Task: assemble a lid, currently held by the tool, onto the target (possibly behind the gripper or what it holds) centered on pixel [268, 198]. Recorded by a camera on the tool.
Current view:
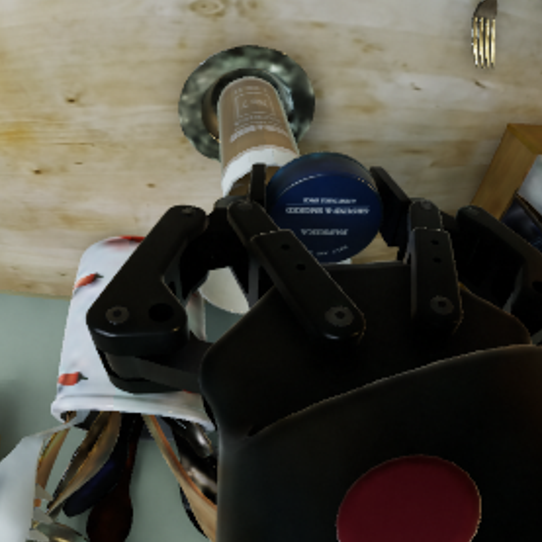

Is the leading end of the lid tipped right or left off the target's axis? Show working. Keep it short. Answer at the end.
Leading end at (320, 202)
10 mm back along its center line: (323, 215)
If it were straight, that would be at (326, 217)
The difference has a component of 2.1 px left
At about 2.33 px/mm, that's 2.1 / 2.33 = 0.9 mm
Its back end leans asin(0.9 / 10) = 5° that way, so its leading end points right
Answer: right
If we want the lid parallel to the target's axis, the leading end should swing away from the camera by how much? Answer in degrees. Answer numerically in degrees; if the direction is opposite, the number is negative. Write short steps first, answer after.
If it were straight, the lid would be seen about 47° from end-on
It's seen about 37° from end-on
Its back end leans 47 - 37 = 10° closer to the camera, so its leading end points farther from the camera
Answer: -10
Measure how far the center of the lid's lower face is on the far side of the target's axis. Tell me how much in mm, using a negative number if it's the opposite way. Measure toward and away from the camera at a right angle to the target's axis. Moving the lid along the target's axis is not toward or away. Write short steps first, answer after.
Leading end at (320, 202), target at (268, 198)
Gap along the axis ≈ 22.0 mm
Pushed straight on, it lands at (308, 171)
Its miss has a component of 14.3 px closer to the camera
Scale that way ≈ 1.46 px/mm
Offset = 14.3 / 1.46 = 9.8 mm
Answer: -9.8
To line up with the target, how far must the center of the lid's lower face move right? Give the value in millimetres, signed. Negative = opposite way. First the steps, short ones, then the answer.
Leading end at (320, 202), target at (268, 198)
Gap along the axis ≈ 22.0 mm
Pushed straight on, it lands at (308, 171)
Its miss has a component of 46.8 px right
Scale that way ≈ 1.99 px/mm
Offset = 46.8 / 1.99 = 23.5 mm
Answer: -23.5
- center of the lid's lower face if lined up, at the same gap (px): (275, 230)
